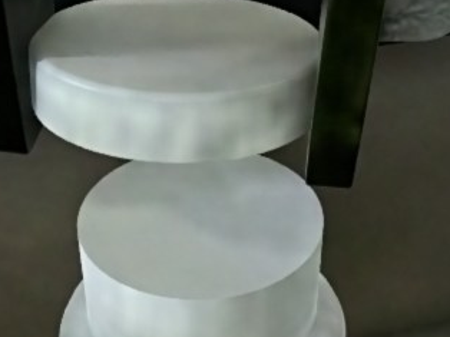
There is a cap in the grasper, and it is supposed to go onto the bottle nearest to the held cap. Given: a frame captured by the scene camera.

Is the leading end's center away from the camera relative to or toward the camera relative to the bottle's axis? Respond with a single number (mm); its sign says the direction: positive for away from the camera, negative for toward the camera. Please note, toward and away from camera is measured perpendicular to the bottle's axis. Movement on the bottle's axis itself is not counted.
9
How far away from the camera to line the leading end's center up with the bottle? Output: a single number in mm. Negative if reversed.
-9
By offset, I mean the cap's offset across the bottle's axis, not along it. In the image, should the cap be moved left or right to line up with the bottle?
Right
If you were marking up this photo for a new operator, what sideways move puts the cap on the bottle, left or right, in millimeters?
Right, 3 mm
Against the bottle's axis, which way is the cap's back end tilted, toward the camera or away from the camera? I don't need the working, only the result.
away
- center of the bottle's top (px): (200, 213)
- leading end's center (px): (177, 96)
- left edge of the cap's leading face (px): (33, 94)
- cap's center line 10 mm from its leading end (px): (178, 38)
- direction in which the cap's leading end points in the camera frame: [-0.03, 0.89, 0.46]
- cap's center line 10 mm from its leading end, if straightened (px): (175, 41)
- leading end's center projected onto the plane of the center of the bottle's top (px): (180, 183)
